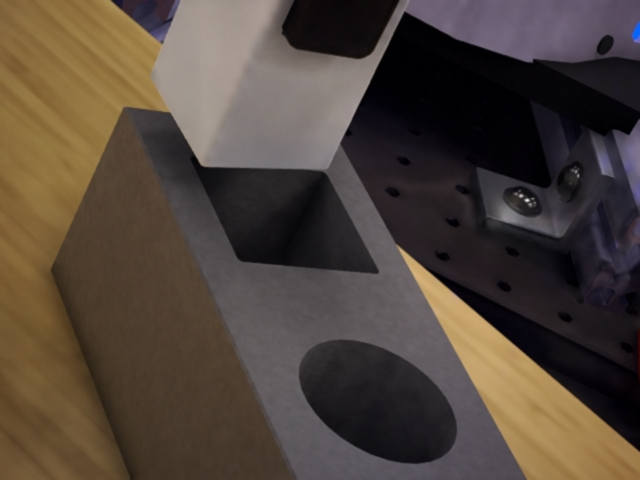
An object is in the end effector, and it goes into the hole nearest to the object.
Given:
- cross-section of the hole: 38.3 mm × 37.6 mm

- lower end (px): [237, 123]
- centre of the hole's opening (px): [284, 214]
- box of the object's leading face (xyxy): [147, 75, 328, 171]
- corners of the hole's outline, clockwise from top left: [188, 155], [325, 171], [380, 274], [238, 261]
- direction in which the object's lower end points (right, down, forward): [-0.37, 0.75, 0.56]
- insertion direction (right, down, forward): [-0.40, 0.75, 0.53]
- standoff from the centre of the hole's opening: 0.0117 m
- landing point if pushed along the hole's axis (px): [219, 161]
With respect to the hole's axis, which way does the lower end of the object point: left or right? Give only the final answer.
right
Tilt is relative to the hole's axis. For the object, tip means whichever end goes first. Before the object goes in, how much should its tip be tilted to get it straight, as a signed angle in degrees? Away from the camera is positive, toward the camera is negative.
-2°
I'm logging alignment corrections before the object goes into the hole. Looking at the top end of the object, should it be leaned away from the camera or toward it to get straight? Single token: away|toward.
away
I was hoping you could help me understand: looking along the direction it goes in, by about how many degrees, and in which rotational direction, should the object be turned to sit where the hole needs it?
5° clockwise
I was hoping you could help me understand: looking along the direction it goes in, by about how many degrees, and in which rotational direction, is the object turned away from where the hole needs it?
5° counterclockwise
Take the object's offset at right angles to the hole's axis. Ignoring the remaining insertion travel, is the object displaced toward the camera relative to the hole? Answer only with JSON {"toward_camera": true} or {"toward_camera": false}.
{"toward_camera": false}
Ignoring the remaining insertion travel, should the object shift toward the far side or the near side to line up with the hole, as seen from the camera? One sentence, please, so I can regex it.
It should shift toward the near side.
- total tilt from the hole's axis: 2 degrees
